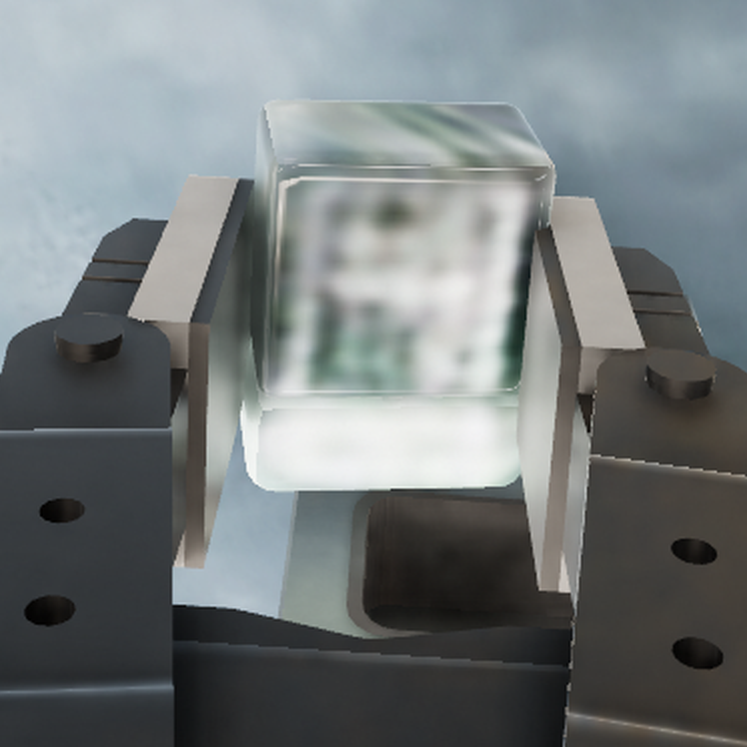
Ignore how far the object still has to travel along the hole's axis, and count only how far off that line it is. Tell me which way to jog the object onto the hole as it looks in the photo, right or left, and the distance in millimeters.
Right, 15.7 millimeters
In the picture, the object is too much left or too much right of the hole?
Too much left
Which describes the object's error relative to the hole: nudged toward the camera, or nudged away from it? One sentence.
It's nudged away from the camera.
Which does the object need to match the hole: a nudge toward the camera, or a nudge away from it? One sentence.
It needs a nudge toward the camera.
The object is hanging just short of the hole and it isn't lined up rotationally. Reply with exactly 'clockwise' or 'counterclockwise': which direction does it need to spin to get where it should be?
clockwise
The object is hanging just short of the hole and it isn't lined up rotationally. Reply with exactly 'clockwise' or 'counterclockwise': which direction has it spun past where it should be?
counterclockwise
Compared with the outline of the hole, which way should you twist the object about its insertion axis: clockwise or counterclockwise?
Twist it clockwise.
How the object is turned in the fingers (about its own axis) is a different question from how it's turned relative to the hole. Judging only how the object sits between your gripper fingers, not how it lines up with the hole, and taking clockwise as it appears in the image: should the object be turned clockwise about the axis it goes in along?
Yes
